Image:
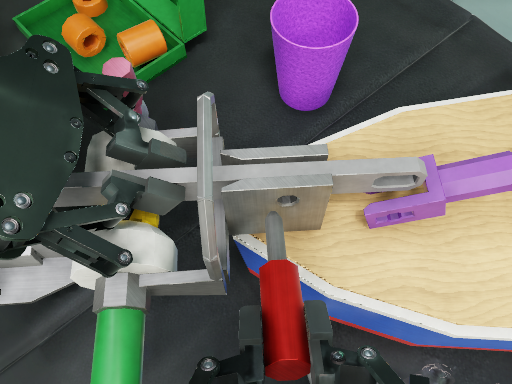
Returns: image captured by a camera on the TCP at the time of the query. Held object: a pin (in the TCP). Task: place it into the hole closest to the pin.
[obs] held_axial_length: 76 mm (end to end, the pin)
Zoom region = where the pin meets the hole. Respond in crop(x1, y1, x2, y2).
crop(220, 170, 330, 280)
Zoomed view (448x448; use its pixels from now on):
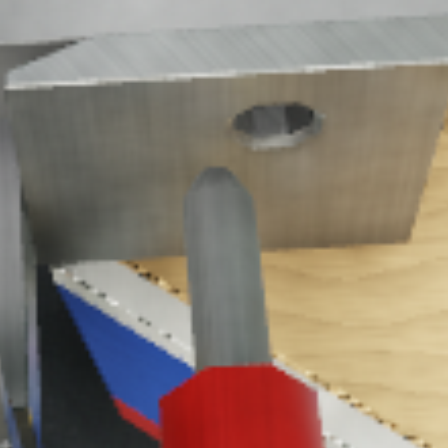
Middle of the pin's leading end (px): [215, 177]
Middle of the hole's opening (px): [274, 125]
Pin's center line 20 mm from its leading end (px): [228, 311]
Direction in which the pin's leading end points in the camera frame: [-0.04, -0.69, 0.73]
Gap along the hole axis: 4.8 mm
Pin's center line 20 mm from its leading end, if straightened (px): [227, 342]
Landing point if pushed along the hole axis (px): [212, 140]
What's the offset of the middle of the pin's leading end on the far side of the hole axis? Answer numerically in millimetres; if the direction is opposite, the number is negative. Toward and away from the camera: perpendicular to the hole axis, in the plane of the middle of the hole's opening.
2.6
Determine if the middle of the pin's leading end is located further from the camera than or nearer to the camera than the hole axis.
Further
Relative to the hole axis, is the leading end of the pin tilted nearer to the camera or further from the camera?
Further
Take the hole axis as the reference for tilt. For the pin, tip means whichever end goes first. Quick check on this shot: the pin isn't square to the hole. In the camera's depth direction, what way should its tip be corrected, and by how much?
Toward the camera, 19°
